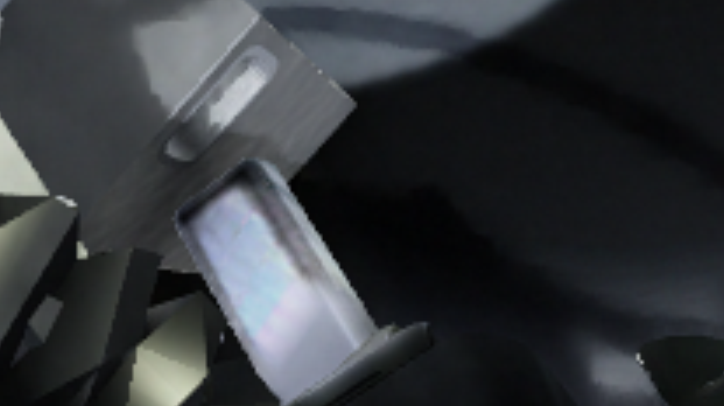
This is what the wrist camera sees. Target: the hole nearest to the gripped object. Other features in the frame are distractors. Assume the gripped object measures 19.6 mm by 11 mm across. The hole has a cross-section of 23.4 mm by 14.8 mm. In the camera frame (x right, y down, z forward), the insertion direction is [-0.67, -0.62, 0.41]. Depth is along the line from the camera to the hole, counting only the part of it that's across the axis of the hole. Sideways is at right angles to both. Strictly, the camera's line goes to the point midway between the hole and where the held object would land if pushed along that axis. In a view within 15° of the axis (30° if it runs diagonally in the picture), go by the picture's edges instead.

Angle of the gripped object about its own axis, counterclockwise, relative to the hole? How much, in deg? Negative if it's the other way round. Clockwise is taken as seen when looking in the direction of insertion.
3
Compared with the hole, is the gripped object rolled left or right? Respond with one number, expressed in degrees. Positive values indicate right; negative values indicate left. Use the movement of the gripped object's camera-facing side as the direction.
-3
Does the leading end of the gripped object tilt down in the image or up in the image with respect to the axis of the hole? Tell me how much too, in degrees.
13° up
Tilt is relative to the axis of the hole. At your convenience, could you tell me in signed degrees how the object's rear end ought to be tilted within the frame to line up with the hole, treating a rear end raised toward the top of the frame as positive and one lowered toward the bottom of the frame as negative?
+13°
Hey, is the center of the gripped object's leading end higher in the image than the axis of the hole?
no
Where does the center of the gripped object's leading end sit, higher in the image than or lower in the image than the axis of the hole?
lower
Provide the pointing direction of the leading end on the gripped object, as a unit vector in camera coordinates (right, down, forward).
[-0.50, -0.78, 0.38]
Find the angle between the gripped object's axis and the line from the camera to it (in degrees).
73
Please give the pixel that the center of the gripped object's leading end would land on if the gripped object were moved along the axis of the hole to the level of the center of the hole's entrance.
[184, 149]
